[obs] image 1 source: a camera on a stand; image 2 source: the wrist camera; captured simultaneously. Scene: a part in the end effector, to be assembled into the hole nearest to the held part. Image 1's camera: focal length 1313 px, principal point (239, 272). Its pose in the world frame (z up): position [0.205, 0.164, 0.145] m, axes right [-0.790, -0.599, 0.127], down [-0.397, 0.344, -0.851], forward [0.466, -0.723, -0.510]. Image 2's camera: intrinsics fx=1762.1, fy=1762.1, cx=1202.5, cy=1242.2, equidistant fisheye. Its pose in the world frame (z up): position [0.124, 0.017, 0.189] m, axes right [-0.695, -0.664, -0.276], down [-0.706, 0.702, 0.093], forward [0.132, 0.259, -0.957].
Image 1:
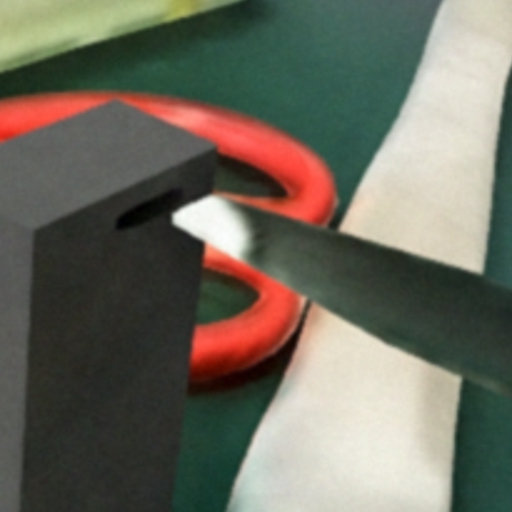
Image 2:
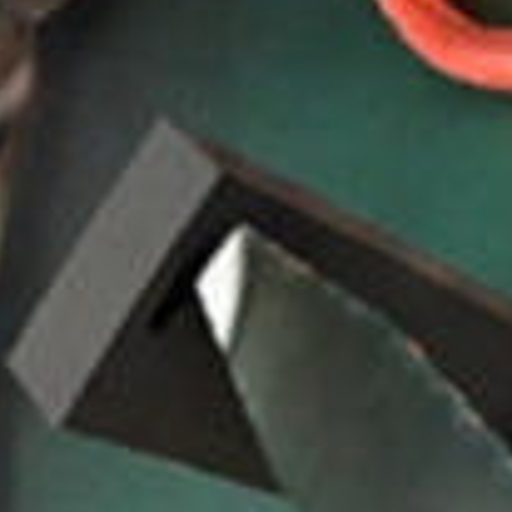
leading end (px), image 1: (193, 208)
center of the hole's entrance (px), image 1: (150, 210)
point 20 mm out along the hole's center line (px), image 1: (285, 277)
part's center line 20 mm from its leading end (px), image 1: (330, 266)
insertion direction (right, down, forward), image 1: [-0.79, -0.40, 0.47]
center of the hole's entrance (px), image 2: (184, 284)
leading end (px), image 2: (222, 256)
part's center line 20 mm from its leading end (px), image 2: (294, 335)
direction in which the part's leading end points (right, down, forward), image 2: [-0.68, -0.71, 0.18]
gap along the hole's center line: 2.7 mm
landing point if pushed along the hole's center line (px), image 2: (212, 246)
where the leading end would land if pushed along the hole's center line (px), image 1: (176, 199)
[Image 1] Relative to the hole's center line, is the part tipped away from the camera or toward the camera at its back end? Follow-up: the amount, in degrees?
2° toward
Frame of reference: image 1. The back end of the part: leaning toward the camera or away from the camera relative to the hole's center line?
toward
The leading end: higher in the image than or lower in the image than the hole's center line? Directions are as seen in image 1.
higher
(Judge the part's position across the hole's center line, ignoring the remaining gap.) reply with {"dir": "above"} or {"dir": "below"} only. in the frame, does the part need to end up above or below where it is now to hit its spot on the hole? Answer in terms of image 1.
{"dir": "below"}
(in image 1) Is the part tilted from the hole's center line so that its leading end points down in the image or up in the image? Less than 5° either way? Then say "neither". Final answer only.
neither
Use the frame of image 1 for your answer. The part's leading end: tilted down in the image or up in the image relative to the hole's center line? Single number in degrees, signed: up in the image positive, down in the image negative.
-2
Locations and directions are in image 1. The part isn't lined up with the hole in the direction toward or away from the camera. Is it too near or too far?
Too far
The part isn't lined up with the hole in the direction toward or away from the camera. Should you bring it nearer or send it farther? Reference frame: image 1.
Nearer
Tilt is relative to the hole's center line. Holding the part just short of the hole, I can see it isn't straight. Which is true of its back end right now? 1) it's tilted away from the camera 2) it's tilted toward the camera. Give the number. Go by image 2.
2
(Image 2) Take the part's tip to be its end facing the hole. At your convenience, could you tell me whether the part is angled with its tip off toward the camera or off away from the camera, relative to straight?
Away
